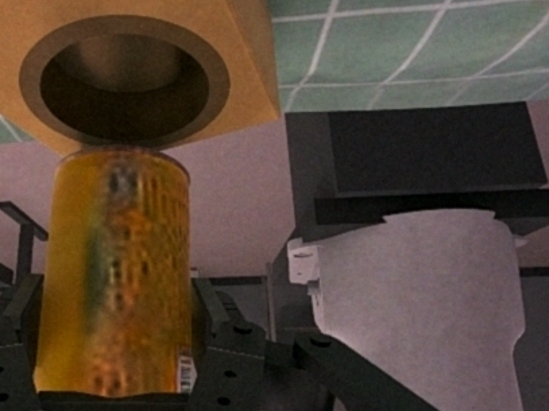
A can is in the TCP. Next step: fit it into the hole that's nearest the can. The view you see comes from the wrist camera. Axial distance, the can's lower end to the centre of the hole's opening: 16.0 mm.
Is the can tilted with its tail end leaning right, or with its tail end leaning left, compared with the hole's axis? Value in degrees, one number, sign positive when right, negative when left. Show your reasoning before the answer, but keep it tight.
Leading end at (122, 179)
50 mm back along its center line: (116, 313)
If it were straight, that would be at (119, 313)
The difference has a component of 3.1 px left
At about 2.95 px/mm, that's 3.1 / 2.95 = 1.1 mm
Its tail end leans asin(1.1 / 50) = 1° that way, so its leading end points right
Answer: -1
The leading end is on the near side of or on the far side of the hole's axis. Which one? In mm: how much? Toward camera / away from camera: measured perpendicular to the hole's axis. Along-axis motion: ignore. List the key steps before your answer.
Leading end at (122, 179), hole at (124, 97)
Gap along the axis ≈ 16.0 mm
Pushed straight in, it lands at (123, 141)
Its miss has a component of 43.7 px to the far side
Scale that way ≈ 1.61 px/mm
Offset = 43.7 / 1.61 = 27.1 mm
Answer: Far side, 27.1 mm
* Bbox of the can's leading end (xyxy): [53, 143, 190, 206]
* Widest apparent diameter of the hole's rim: 170 px
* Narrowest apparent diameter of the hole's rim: 107 px
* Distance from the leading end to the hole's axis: 27.1 mm
